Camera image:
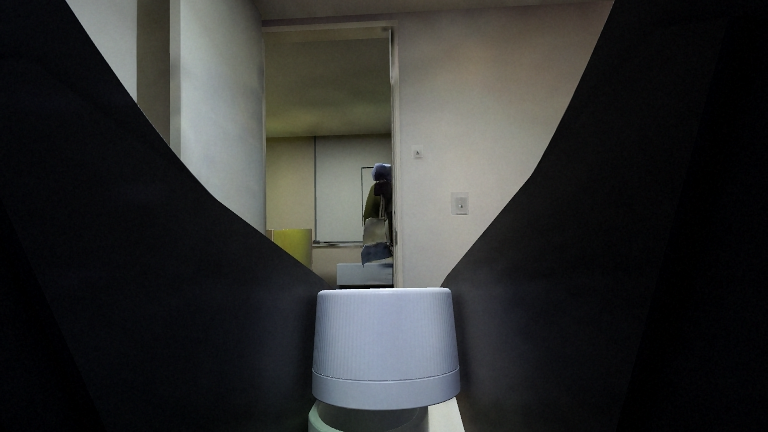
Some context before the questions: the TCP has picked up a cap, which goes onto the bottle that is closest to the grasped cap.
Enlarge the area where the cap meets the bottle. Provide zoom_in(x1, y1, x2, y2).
zoom_in(230, 142, 520, 432)
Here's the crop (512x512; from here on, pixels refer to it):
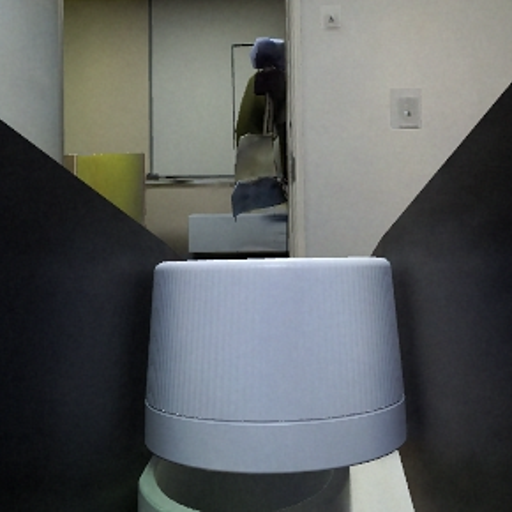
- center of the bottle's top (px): (244, 463)
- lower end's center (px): (275, 434)
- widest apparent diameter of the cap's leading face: 262 px
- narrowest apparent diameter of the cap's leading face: 68 px
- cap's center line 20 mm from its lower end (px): (272, 264)
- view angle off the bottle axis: 64.0 deg
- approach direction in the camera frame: [0.02, 1.00, -0.03]
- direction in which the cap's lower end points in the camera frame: [0.02, 0.98, -0.21]
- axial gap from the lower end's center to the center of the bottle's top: 3.3 mm
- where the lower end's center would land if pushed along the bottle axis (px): (276, 462)
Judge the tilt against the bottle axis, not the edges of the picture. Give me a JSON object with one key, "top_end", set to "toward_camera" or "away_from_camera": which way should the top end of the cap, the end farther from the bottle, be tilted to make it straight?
{"top_end": "toward_camera"}
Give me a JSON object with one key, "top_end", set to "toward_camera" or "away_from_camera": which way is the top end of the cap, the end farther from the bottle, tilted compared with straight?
{"top_end": "away_from_camera"}
